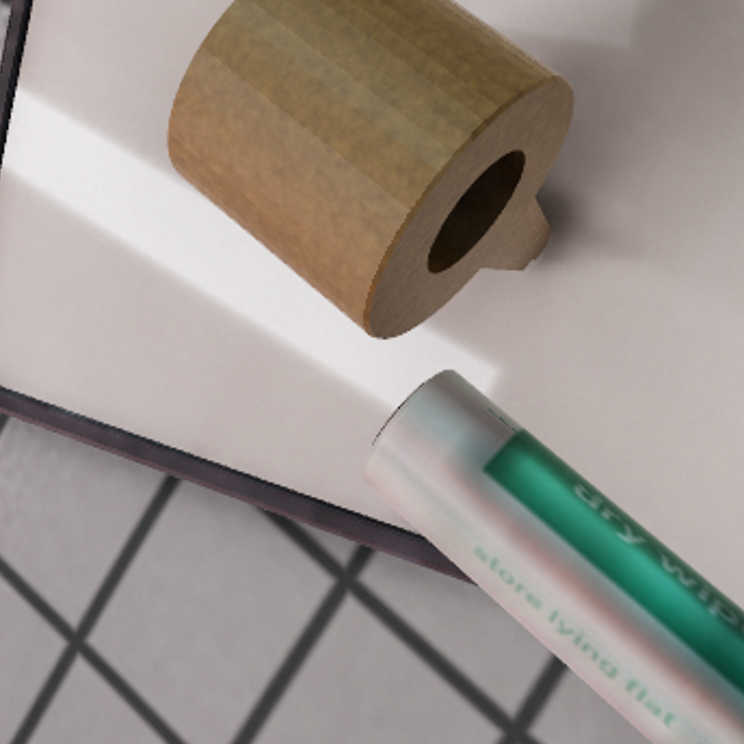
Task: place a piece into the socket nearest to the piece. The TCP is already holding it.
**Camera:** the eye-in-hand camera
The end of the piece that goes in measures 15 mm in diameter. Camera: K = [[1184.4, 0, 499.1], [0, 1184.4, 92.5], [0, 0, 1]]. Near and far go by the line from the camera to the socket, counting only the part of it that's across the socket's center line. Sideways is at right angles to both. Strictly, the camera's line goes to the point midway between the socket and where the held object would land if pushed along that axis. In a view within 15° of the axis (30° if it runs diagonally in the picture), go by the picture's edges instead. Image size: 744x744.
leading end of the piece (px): [403, 419]
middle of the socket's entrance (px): [477, 212]
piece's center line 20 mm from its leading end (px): [547, 544]
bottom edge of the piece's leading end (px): [358, 475]
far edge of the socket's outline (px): [489, 228]
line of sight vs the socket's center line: 74 degrees
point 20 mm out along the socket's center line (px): [605, 310]
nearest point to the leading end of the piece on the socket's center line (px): [550, 268]
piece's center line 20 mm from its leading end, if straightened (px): [547, 543]
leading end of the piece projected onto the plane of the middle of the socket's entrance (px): [324, 351]
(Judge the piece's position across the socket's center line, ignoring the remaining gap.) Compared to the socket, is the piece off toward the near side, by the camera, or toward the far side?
Toward the near side, 13 mm.
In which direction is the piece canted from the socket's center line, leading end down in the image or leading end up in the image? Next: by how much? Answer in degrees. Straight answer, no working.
0 degrees
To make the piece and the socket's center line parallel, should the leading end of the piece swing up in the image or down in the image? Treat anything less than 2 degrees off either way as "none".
none
